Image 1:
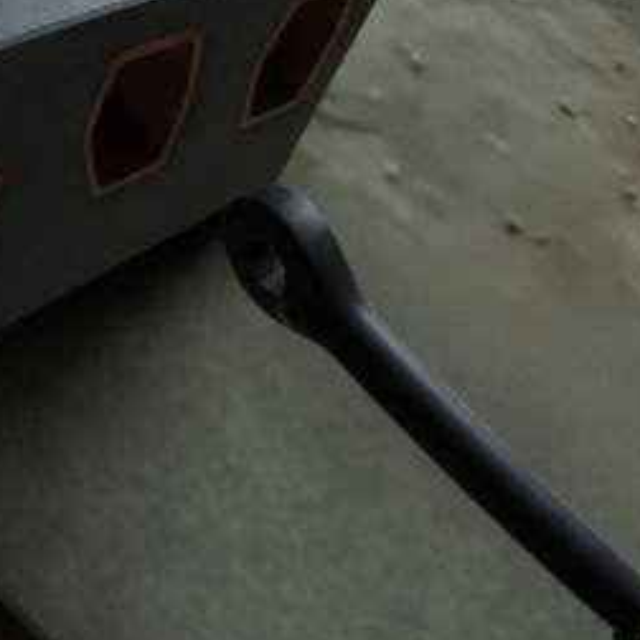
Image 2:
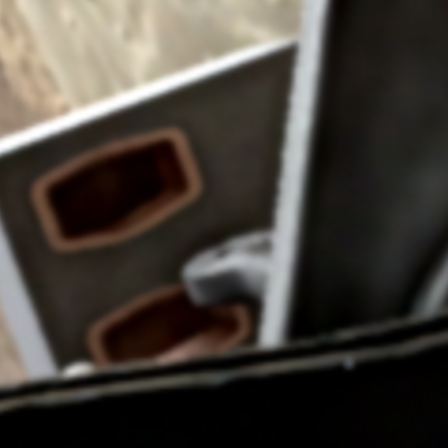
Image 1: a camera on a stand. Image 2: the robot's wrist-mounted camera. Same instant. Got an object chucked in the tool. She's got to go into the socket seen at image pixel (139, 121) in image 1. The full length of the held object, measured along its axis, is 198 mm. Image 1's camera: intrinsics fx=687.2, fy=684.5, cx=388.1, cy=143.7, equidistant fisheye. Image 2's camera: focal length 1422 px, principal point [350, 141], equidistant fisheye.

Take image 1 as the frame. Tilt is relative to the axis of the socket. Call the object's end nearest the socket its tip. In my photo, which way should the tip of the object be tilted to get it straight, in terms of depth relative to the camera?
Toward the camera
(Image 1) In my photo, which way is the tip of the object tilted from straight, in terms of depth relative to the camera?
Away from the camera
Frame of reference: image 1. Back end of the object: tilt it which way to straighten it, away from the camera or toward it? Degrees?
Away from the camera, 2°
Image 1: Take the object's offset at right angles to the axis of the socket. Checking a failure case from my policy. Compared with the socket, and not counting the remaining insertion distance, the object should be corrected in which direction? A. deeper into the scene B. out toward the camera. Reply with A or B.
B
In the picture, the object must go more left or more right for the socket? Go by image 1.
More left
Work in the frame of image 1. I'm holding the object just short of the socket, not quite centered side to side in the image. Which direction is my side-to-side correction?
Leftward.
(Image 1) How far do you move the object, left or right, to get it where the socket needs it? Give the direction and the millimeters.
4 mm left
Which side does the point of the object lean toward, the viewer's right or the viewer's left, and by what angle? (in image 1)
The viewer's left, 2°
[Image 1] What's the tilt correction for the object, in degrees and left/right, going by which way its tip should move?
2° right
